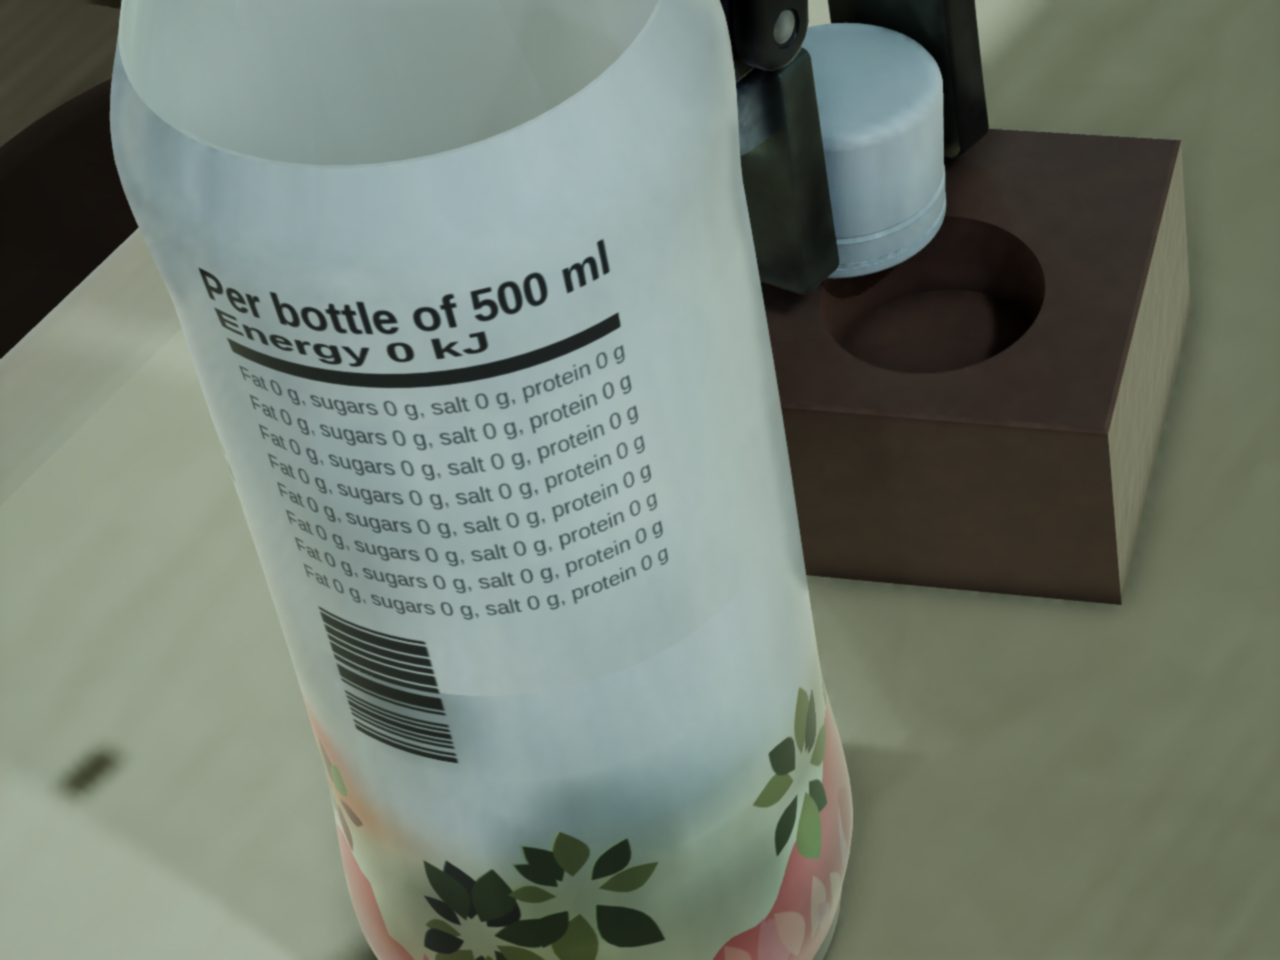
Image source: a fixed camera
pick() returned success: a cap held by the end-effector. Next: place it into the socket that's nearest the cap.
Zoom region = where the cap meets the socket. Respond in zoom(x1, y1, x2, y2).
zoom(480, 0, 1070, 590)
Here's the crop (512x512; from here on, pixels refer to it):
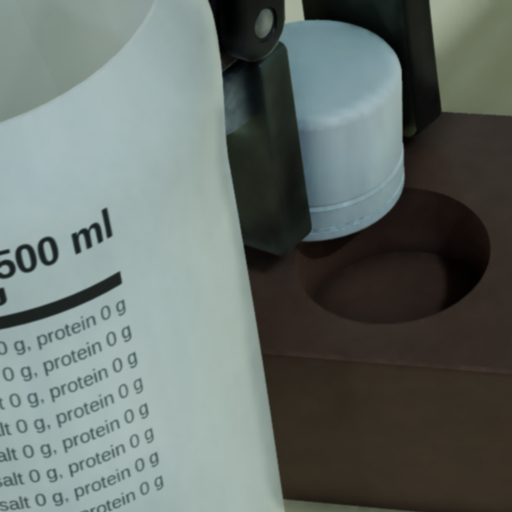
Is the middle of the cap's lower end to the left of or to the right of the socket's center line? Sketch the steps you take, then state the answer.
Lower end at (311, 184), socket at (392, 254)
Gap along the axis ≈ 1.5 mm
Pushed straight in, it lands at (312, 191)
Its miss has a component of 71.1 px left
Scale that way ≈ 6.1 px/mm
Offset = 71.1 / 6.1 = 11.7 mm
Answer: left
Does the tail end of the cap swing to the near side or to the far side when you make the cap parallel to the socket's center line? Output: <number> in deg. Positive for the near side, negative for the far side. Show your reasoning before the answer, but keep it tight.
Lower end at (311, 184)
20 mm back along its center line: (305, 86)
If it were straight, that would be at (298, 91)
The difference has a component of 4.5 px to the far side
At about 3.92 px/mm, that's 4.5 / 3.92 = 1.1 mm
Its tail end leans asin(1.1 / 20) = 3° that way, so its lower end points to the near side
Answer: 3
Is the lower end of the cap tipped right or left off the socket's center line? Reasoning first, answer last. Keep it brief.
Lower end at (311, 184)
20 mm back along its center line: (305, 86)
If it were straight, that would be at (298, 91)
The difference has a component of 8.1 px right
At about 6.18 px/mm, that's 8.1 / 6.18 = 1.3 mm
Its tail end leans asin(1.3 / 20) = 4° that way, so its lower end points left
Answer: left
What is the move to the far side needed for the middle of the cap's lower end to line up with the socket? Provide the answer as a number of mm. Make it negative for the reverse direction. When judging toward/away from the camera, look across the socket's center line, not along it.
-18.2
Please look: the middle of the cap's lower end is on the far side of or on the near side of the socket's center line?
far side
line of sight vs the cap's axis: 52°
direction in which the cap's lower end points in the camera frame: [0.08, 0.75, 0.66]
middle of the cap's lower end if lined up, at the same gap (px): (391, 247)
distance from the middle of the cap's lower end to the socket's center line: 21.6 mm
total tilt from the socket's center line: 5°
